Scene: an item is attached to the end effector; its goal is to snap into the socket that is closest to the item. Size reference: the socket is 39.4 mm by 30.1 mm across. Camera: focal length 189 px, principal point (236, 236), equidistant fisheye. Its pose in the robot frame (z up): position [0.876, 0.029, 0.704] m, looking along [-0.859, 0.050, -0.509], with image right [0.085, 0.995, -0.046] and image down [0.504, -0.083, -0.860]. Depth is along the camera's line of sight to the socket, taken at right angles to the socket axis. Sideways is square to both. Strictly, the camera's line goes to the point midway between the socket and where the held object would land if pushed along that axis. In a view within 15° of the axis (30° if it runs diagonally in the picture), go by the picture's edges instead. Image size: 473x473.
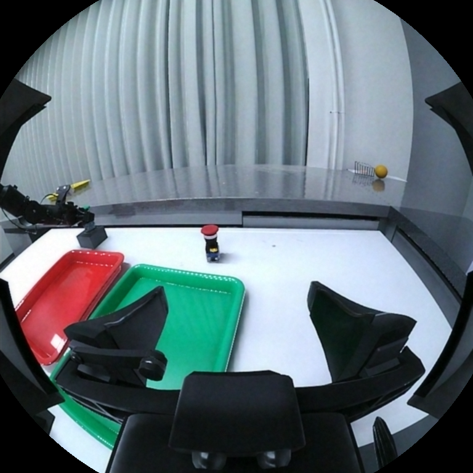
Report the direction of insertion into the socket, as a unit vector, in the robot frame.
[0.00, 0.00, -1.00]
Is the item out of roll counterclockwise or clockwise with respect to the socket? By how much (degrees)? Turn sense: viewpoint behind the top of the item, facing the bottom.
Hard to tell from this view: somewhere between 48 degrees clockwise and 4 degrees clockwise. I'd look again from closer, or from another side.
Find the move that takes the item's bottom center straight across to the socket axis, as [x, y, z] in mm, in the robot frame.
[4.6, 7.1, 0.0]
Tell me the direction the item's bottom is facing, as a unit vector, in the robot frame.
[0.06, -0.09, -0.99]
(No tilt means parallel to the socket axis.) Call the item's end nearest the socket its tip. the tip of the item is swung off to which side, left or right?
left
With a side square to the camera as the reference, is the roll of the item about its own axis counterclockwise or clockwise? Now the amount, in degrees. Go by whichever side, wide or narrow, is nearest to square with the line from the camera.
Hard to tell from this view: somewhere between 10 degrees counterclockwise and 55 degrees counterclockwise. I'd look again from closer, or from another side.
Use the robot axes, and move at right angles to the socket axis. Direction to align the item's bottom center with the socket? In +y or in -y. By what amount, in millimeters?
Can't tell exactly from this view: probably between 1.0 mm -y and 19.0 mm +y. A closer look or another angle would help.
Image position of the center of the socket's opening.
(91, 230)
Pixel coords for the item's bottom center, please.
(89, 228)
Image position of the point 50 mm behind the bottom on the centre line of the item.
(86, 214)
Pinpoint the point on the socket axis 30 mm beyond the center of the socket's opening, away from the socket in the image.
(88, 221)
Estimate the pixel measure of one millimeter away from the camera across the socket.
0.1
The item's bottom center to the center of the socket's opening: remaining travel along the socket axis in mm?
Unclear from this far: about 0 to 36 mm. A closer look would settle it.
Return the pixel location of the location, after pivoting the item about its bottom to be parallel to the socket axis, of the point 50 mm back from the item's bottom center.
(84, 214)
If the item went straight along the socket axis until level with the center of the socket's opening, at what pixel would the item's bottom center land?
(90, 229)
